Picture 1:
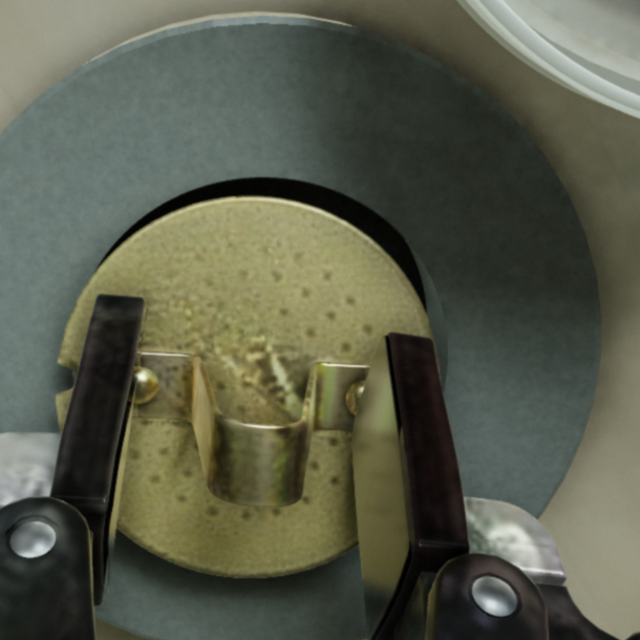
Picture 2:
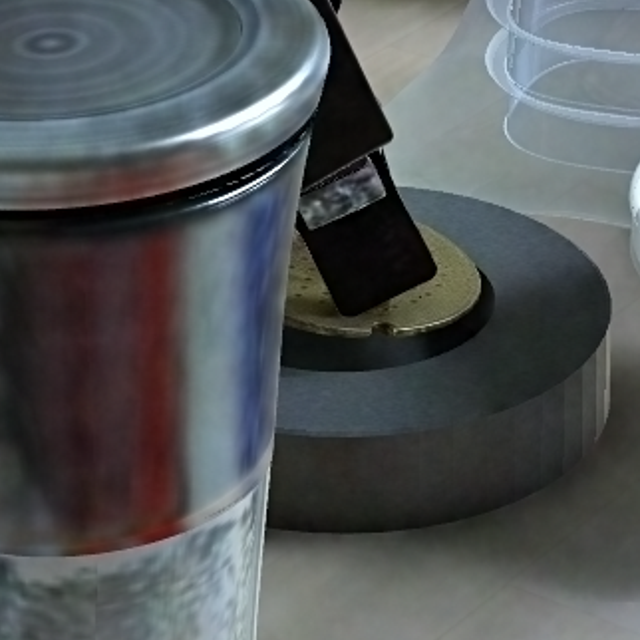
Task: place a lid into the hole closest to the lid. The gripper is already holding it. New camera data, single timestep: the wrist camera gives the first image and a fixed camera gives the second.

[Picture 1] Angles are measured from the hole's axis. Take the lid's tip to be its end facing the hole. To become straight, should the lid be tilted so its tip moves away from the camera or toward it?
It should be tilted so its tip moves toward the camera.
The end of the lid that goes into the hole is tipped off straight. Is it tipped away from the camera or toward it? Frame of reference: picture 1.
away
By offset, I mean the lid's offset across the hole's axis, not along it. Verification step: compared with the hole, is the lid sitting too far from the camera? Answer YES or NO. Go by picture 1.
YES
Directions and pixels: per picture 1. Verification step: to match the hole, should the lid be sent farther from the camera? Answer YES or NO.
NO
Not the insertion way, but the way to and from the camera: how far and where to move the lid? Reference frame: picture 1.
1.3 mm closer to the camera
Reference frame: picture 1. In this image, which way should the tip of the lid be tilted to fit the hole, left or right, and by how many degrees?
Right, 3 degrees
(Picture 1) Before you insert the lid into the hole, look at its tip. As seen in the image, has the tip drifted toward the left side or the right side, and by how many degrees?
The left side, 3 degrees
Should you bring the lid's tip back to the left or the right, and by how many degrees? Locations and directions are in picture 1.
The right, 3°
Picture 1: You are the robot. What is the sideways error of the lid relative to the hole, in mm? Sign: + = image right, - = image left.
-2.2 mm
